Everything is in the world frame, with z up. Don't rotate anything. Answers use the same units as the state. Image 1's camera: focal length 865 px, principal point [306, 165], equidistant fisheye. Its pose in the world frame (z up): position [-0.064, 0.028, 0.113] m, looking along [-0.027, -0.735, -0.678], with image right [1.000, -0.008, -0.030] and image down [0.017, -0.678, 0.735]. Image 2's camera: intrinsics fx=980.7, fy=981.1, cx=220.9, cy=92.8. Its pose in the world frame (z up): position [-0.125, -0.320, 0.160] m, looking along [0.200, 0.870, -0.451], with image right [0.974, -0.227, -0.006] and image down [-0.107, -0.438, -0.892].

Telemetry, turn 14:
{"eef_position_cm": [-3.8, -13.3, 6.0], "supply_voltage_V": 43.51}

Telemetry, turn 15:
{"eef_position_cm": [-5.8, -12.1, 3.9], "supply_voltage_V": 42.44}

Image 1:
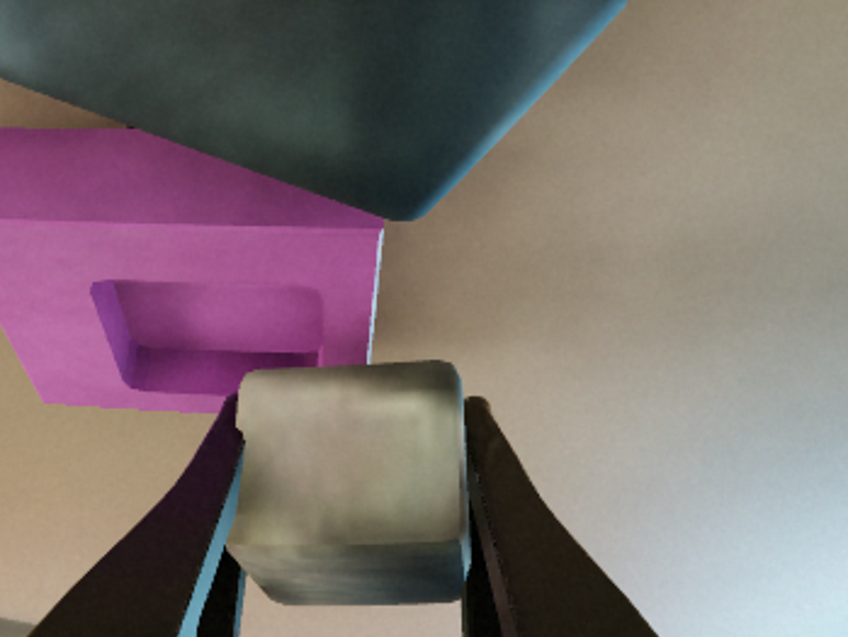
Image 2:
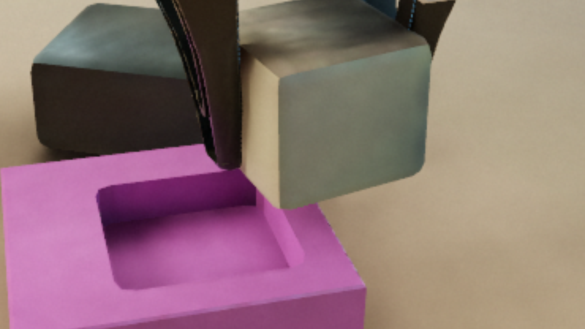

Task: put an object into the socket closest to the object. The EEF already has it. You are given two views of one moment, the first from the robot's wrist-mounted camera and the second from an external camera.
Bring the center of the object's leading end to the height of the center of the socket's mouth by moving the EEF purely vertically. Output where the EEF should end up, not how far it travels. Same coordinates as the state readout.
[-5.8, -12.1, 2.5]

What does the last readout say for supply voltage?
42.44 V
